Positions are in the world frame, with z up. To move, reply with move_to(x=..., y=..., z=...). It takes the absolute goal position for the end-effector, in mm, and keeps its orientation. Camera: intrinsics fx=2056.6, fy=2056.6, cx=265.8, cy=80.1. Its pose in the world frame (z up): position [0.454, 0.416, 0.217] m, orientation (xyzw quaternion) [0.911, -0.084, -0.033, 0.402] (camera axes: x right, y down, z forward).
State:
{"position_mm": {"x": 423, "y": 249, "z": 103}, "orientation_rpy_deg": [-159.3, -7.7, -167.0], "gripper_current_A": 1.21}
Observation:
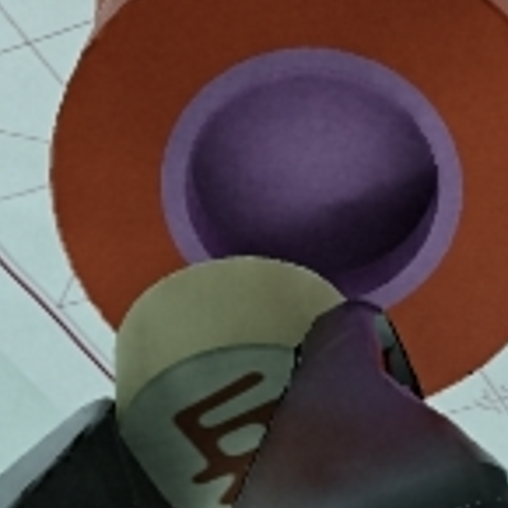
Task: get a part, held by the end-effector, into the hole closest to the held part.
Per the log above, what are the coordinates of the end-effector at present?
{"x": 423, "y": 249, "z": 103}
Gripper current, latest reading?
1.21 A
